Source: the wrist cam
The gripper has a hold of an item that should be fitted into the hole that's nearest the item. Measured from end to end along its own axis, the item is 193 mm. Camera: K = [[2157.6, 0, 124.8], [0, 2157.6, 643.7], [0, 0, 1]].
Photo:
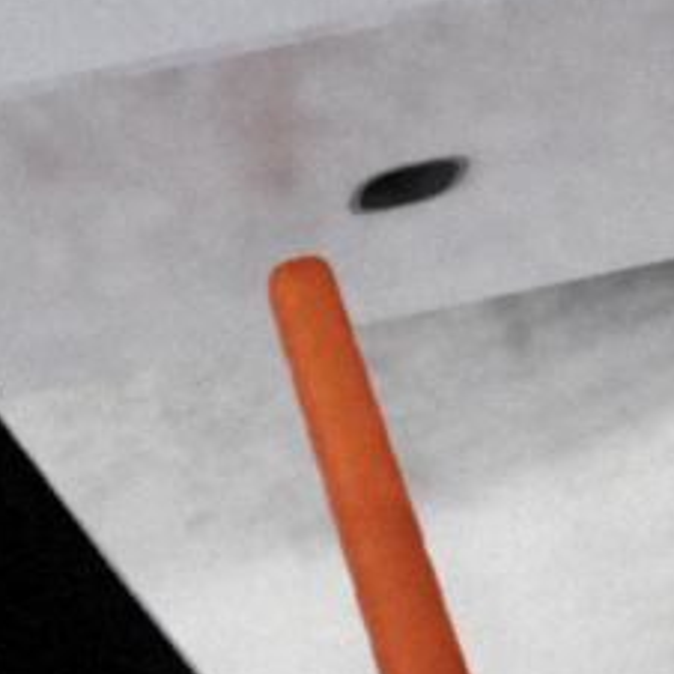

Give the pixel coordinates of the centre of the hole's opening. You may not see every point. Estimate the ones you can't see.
(408, 185)
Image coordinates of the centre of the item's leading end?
(294, 268)
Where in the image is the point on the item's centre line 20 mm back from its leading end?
(375, 523)
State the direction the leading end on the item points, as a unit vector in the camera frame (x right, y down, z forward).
[-0.25, -0.92, 0.29]
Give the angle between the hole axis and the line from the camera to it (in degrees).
70.7 degrees
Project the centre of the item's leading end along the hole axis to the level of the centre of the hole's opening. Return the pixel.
(279, 211)
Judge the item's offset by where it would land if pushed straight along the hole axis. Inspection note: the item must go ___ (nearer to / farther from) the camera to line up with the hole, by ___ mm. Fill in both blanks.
Farther from, 2 mm
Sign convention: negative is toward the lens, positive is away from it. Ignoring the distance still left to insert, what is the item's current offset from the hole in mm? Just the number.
-2
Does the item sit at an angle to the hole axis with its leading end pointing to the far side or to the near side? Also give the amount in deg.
far side, 6.9 degrees
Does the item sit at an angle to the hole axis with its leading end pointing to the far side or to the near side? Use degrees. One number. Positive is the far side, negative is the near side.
6.9
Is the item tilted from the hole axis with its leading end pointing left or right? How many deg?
left, 3.0 degrees
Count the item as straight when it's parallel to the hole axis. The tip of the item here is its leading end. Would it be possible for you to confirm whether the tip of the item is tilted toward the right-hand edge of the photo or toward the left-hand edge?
It is tilted toward the left-hand edge.
